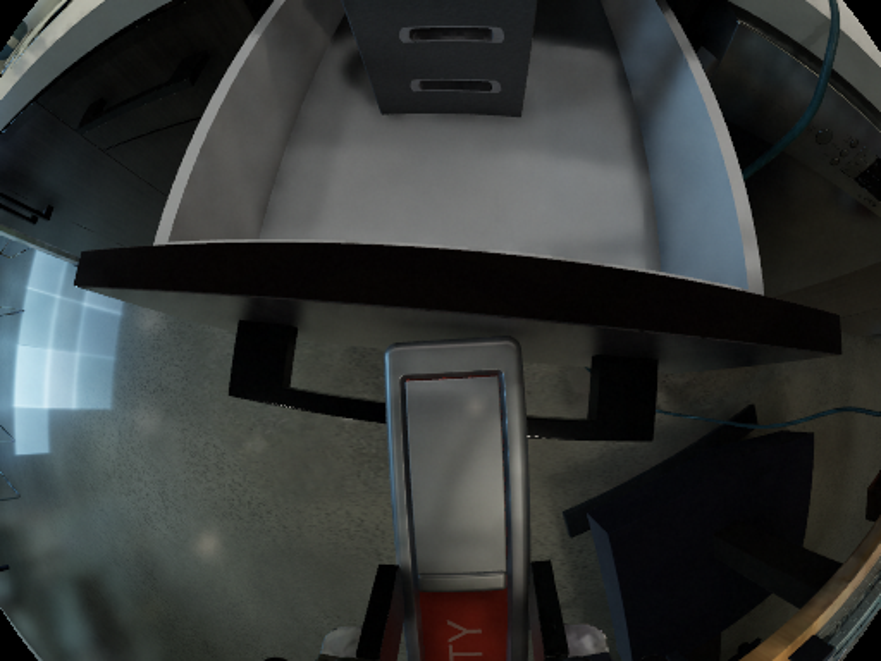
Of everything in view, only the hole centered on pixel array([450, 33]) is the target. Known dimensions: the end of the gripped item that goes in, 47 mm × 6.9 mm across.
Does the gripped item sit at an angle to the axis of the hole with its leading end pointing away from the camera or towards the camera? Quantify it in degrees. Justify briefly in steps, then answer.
If it were straight, the gripped item would be seen about 83° from end-on
It's seen about 80° from end-on
Its back end leans 83 - 80 = 3° towards the camera, so its leading end points away from the camera
Final answer: 3° away

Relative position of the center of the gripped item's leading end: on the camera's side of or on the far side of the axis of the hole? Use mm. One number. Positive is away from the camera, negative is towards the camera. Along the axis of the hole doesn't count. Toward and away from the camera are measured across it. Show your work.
Leading end at x=450, y=338, hole at x=450, y=33
Gap along the axis ≈ 177.7 mm
Pushed straight in, it lands at x=476, y=20
Its miss has a component of 16.0 px towards the camera
Scale that way ≈ 1.3 px/mm
Offset = 16.0 / 1.3 = 12.3 mm
Final answer: -12.3

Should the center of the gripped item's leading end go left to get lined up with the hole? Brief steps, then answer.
Leading end at x=450, y=338, hole at x=450, y=33
Gap along the axis ≈ 177.7 mm
Pushed straight in, it lands at x=476, y=20
Its miss has a component of 24.3 px right
Scale that way ≈ 1.76 px/mm
Offset = 24.3 / 1.76 = 13.8 mm
Final answer: yes

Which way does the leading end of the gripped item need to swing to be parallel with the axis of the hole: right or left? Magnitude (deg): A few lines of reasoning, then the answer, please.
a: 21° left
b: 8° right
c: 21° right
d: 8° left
Leading end at x=450, y=338
50 mm back along its center line: x=459, y=486
If it were straight, that would be at x=436, y=484
The difference has a component of 21.7 px right
At about 2.97 px/mm, that's 21.7 / 2.97 = 7.3 mm
Its back end leans asin(7.3 / 50) = 8° that way, so its leading end points left
Final answer: b

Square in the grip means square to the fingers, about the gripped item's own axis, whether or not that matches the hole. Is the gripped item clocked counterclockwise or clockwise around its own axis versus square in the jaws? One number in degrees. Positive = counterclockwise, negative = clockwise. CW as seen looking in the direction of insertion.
0
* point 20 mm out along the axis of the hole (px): x=448, y=52
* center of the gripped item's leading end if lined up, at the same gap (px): x=411, y=339
